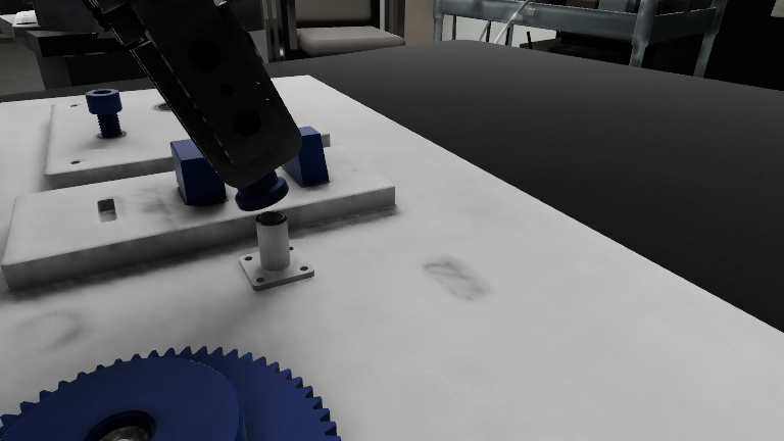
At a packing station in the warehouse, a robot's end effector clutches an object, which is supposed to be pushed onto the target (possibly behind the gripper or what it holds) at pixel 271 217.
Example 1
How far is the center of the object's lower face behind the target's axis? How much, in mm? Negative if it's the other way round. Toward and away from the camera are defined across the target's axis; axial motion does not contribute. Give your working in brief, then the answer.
Lower end at (264, 198), target at (271, 217)
Gap along the axis ≈ 4.5 mm
Pushed straight on, it lands at (265, 213)
Its miss has a component of 4.3 px away from the viewer
Scale that way ≈ 1.61 px/mm
Offset = 4.3 / 1.61 = 2.7 mm
Answer: +2.7
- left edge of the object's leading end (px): (238, 207)
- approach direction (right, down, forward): [-0.02, 0.89, 0.46]
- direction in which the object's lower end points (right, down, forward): [0.27, 0.85, 0.46]
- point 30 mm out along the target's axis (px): (260, 108)
